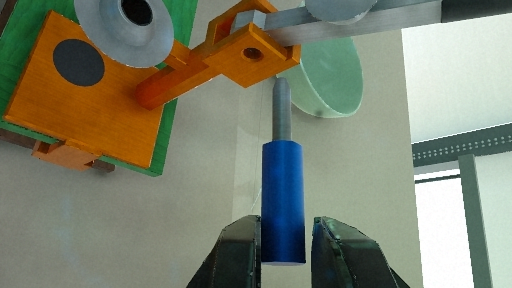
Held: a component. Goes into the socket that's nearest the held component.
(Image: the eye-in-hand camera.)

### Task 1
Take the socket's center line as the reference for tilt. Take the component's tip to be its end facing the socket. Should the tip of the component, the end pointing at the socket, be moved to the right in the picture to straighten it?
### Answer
Yes

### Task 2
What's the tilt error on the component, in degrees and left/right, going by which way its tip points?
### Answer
5° left

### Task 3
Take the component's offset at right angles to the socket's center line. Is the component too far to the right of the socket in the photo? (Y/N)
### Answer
Y

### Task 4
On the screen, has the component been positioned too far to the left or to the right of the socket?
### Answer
It has been positioned too far to the right.

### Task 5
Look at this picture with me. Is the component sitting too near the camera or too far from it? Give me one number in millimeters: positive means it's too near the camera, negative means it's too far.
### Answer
+2.9 mm

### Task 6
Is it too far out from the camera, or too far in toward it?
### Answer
Too far in toward the camera, 2.9 mm.

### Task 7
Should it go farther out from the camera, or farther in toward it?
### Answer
Farther out from the camera, 2.9 mm.
